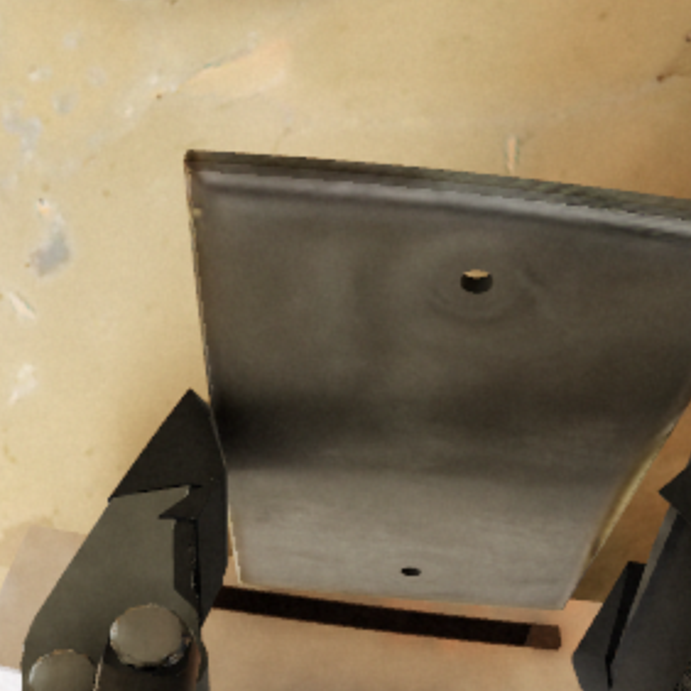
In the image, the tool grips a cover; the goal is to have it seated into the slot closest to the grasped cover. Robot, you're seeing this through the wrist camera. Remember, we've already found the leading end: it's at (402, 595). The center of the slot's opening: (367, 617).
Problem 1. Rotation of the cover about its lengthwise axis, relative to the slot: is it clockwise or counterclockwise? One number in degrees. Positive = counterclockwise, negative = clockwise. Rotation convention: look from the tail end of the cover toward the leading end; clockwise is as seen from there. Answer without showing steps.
1
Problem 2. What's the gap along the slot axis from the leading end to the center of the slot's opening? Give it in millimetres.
8.6 mm
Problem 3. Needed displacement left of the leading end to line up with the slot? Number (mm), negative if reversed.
6.0
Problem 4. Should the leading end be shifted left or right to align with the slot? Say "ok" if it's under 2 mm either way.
left
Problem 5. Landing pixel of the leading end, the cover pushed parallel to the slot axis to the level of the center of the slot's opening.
(396, 624)
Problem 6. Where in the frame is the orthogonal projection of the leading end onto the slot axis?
(373, 588)
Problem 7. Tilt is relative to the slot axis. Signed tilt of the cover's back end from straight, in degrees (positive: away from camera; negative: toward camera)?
-22°
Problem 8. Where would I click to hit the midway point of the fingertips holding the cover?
(431, 453)
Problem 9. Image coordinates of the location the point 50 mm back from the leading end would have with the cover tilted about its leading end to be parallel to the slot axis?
(447, 388)
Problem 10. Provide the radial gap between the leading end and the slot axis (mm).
6.0 mm
